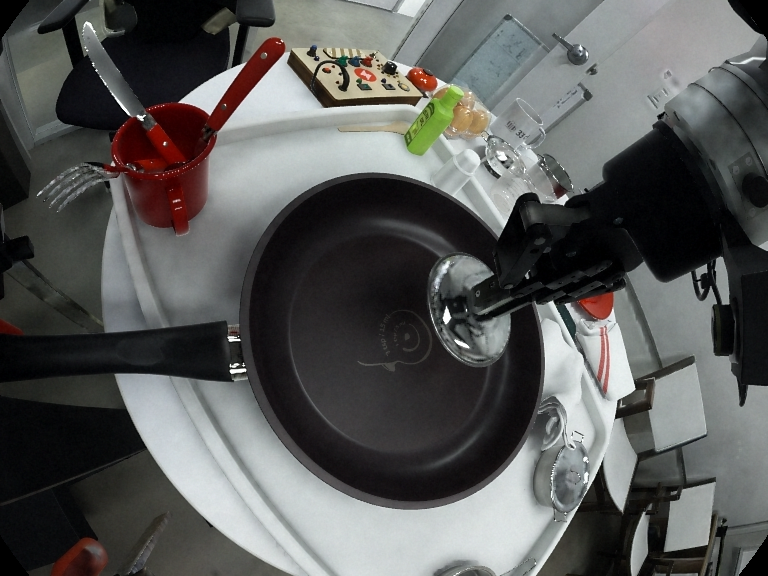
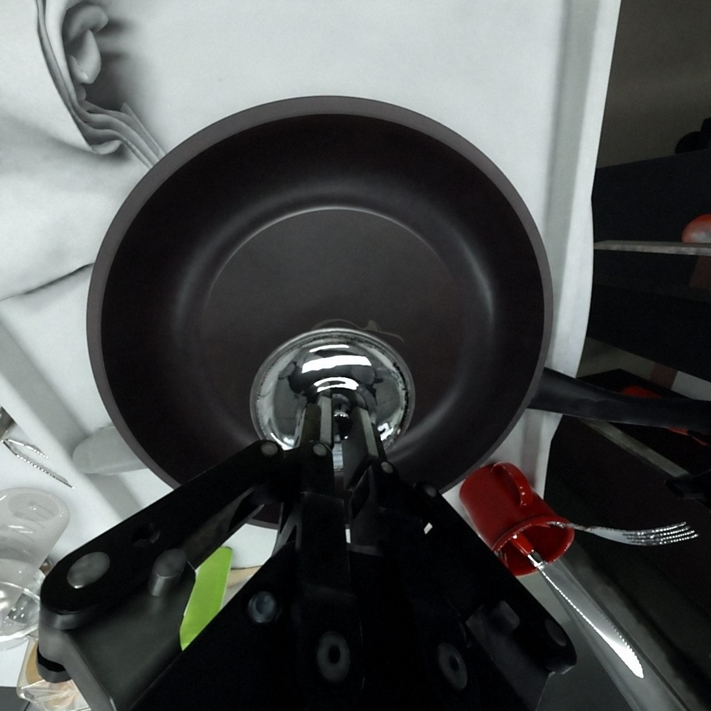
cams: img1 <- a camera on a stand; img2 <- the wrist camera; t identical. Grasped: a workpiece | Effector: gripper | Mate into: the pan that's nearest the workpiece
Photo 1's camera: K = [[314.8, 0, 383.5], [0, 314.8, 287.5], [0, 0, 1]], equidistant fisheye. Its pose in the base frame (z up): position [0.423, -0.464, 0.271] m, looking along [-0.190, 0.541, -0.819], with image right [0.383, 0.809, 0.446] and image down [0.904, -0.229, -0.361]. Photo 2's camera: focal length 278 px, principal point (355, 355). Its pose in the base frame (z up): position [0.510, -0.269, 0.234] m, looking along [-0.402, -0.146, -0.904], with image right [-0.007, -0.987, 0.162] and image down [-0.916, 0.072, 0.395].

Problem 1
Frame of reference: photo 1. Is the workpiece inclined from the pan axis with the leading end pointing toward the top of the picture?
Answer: Yes
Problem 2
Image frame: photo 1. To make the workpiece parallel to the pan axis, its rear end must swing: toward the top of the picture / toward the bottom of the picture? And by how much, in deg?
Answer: Up, 4 degrees
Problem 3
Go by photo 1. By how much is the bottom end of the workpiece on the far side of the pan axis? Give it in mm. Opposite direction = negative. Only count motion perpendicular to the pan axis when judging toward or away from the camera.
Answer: +13.9
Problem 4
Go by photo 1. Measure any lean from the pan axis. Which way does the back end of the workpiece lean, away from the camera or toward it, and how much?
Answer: Away from the camera, 2 degrees.
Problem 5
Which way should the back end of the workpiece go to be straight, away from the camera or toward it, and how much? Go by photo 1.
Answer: Toward the camera, 2 degrees.
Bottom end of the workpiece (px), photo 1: (472, 308)
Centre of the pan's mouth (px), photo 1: (433, 321)
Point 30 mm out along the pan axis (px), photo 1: (455, 310)
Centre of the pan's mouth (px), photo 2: (350, 380)
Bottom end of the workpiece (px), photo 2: (335, 405)
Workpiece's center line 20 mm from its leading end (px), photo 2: (337, 425)
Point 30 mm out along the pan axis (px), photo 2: (357, 403)
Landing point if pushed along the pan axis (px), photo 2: (330, 377)
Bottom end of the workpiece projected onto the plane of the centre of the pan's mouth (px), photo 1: (446, 320)
